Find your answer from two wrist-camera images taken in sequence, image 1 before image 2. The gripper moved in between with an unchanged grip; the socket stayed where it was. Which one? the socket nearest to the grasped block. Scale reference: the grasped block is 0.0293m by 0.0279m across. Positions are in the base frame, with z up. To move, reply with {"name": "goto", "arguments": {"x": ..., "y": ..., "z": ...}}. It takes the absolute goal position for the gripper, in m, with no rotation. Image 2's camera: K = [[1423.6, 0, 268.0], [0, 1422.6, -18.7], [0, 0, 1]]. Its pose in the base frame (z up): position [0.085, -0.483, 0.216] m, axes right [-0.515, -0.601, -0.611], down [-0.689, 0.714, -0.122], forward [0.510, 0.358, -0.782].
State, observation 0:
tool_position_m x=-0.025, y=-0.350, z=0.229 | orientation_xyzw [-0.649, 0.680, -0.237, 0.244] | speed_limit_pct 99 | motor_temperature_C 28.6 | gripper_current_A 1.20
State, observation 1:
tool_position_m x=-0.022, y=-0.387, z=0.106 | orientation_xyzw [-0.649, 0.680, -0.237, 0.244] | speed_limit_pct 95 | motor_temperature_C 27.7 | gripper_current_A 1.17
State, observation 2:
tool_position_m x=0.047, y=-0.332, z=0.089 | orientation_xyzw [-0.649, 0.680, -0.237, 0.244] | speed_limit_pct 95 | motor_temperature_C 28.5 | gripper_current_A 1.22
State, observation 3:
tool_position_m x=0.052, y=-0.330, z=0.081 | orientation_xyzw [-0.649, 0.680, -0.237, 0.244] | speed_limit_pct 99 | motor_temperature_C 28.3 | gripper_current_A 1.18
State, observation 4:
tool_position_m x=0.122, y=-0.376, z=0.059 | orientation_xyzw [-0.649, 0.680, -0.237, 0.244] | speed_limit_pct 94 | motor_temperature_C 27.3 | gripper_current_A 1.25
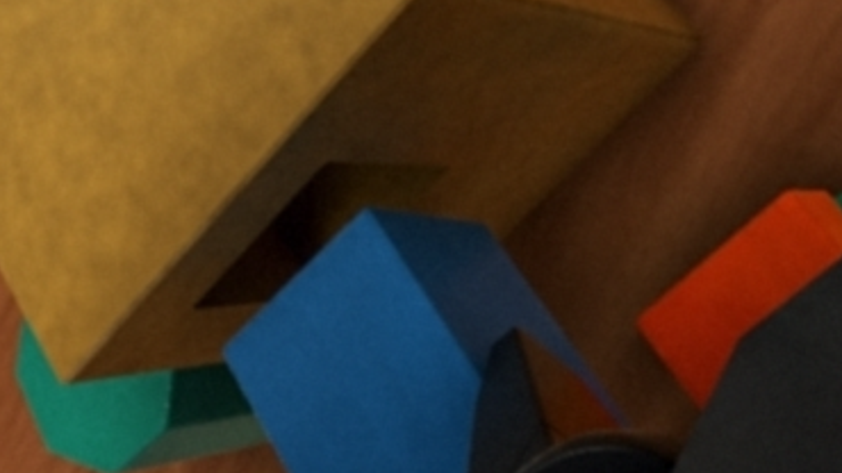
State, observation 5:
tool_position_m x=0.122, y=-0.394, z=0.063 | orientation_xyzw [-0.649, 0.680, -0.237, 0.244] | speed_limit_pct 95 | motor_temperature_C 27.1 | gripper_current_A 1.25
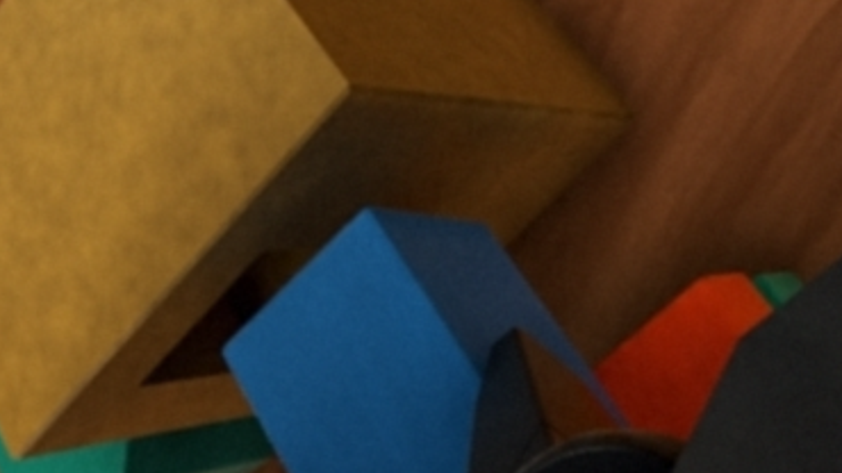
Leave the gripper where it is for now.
{"name": "goto", "arguments": {"x": 0.122, "y": -0.394, "z": 0.063}}

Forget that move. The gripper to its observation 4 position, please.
{"name": "goto", "arguments": {"x": 0.122, "y": -0.376, "z": 0.059}}
